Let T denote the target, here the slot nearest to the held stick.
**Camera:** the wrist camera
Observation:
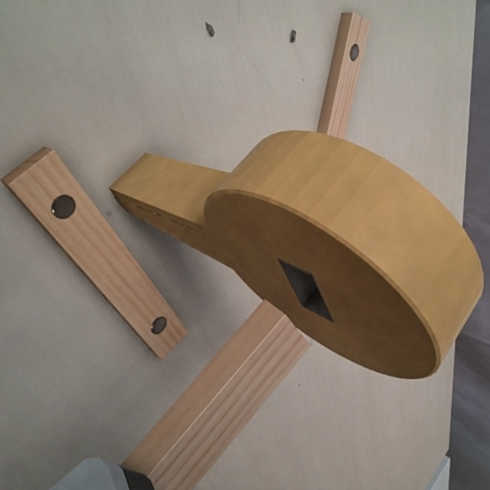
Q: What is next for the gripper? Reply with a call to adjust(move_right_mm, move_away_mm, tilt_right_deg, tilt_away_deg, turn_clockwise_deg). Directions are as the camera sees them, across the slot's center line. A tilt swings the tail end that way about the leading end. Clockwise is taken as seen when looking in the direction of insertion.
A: adjust(-1.1, 2.8, 3, -8, 0)
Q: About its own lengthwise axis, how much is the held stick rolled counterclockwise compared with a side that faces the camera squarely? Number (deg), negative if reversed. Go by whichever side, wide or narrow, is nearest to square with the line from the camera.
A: 32.5
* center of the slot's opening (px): (306, 291)
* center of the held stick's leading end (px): (288, 323)
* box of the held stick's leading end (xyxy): [264, 298, 311, 346]
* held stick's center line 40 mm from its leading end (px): (172, 460)
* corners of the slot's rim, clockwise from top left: (279, 261), (311, 275), (332, 320), (302, 305)
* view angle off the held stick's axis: 83.3 degrees
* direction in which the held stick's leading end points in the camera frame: [0.66, -0.72, 0.19]
